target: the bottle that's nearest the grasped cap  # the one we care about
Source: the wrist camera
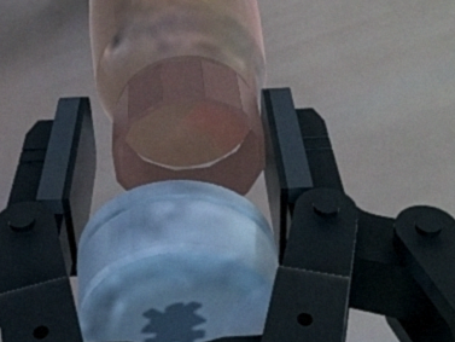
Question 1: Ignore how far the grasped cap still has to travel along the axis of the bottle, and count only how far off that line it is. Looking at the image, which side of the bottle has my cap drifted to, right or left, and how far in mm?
Left, 3.7 mm
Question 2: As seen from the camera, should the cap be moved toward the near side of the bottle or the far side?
near
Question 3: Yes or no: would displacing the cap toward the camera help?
Yes
